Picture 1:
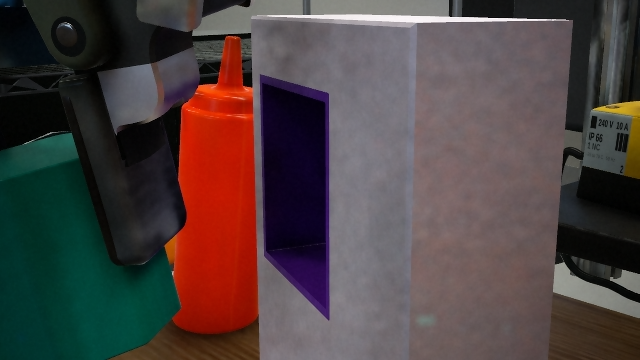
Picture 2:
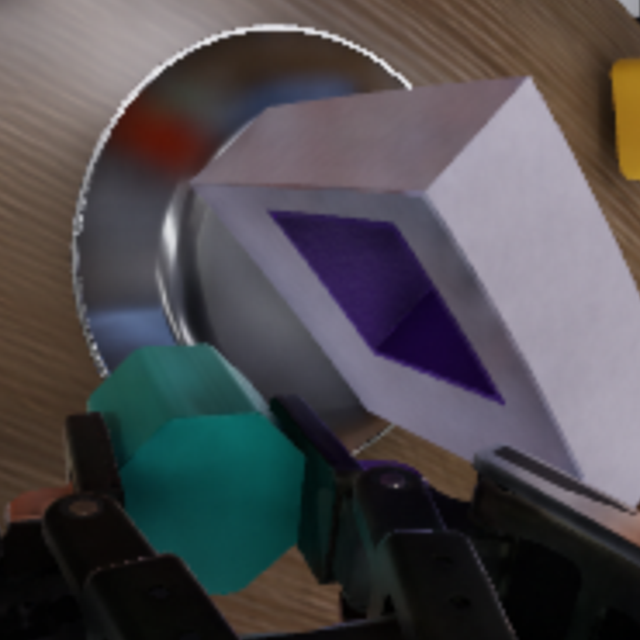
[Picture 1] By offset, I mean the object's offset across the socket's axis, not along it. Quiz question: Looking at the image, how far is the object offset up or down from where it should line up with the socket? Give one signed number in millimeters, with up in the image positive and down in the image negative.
-3 mm
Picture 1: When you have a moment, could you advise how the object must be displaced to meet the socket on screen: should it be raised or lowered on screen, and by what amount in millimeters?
Raised, 3 mm
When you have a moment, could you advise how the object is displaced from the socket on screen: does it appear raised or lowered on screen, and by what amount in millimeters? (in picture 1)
Lowered, 3 mm
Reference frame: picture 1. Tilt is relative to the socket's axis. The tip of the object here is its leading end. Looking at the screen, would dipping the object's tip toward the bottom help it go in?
Yes
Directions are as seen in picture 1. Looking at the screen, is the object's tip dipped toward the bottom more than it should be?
No
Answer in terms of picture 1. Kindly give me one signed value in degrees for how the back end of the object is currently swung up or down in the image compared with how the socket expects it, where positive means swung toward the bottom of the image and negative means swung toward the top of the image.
+12.0°
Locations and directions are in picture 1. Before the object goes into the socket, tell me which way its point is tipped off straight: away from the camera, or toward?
Away
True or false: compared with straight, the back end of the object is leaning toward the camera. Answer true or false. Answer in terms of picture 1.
true
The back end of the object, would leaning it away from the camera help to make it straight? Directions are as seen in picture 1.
Yes
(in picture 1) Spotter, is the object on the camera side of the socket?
No
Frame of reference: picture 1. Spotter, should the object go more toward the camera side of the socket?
Yes
